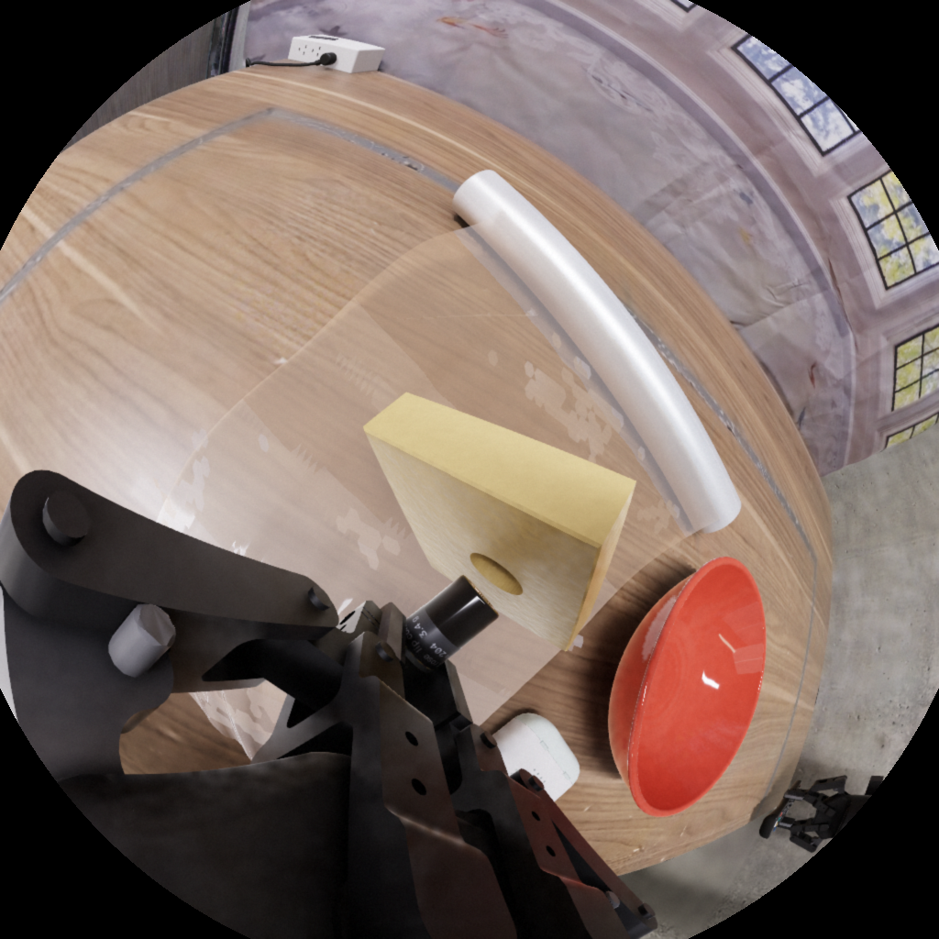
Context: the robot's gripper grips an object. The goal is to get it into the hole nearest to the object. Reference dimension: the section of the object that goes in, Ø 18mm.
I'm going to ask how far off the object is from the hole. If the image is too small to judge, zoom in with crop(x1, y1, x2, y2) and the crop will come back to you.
crop(350, 480, 560, 690)
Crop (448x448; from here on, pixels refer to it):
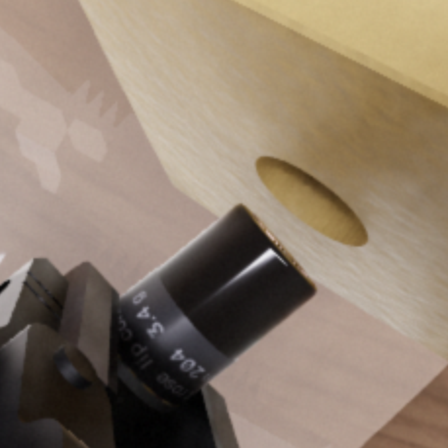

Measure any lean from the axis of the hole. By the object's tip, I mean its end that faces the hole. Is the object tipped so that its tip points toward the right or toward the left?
Its tip points toward the right.

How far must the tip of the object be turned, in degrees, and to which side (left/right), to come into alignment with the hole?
11 degrees, left

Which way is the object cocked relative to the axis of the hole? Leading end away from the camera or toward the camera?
toward

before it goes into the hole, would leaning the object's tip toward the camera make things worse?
yes

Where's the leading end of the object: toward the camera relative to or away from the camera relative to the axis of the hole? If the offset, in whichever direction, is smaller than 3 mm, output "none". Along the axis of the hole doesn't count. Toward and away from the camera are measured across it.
away

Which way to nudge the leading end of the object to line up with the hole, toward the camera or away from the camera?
toward
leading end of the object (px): [281, 245]
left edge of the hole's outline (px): [255, 160]
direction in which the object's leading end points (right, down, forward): [0.76, -0.63, 0.17]
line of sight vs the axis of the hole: 72°
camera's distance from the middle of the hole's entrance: 11.2 cm
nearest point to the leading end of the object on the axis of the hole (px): [283, 236]
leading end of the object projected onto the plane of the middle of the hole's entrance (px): [306, 213]
